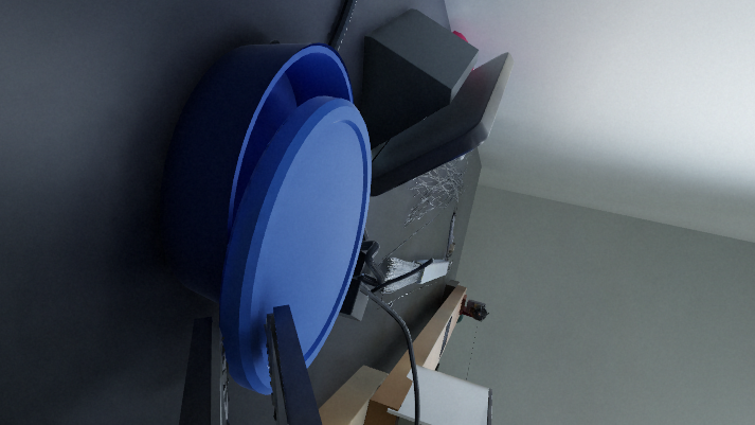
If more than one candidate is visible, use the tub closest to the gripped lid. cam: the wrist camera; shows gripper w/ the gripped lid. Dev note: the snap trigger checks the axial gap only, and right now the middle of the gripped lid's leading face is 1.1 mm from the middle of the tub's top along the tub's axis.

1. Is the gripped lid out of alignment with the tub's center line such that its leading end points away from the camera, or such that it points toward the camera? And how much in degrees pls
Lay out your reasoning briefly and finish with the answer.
If it were straight, the gripped lid would be seen about 68° from end-on
It's seen about 68° from end-on
Its back end leans 68 - 68 = 0°
Final answer: 0 degrees
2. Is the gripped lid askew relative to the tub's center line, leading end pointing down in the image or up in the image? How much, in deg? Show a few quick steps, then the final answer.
Leading end at (301, 239)
10 mm back along its center line: (327, 247)
If it were straight, that would be at (327, 247)
The difference has a component of 0.0 px down in the image
At about 2.97 px/mm, that's 0.0 / 2.97 = 0.0 mm
Its back end leans asin(0.0 / 10) = 0° that way
Final answer: 0 degrees
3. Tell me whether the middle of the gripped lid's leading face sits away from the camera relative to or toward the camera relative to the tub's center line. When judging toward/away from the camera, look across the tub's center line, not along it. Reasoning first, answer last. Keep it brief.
Leading end at (301, 239), tub at (305, 185)
Gap along the axis ≈ 1.1 mm
Pushed straight on, it lands at (298, 239)
Its miss has a component of 6.8 px away from the camera
Scale that way ≈ 1.12 px/mm
Offset = 6.8 / 1.12 = 6.1 mm
Final answer: away
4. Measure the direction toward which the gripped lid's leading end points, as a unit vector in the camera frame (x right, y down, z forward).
[-0.93, -0.22, 0.28]
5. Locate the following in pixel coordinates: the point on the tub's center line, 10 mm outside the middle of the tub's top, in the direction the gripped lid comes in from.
(332, 191)
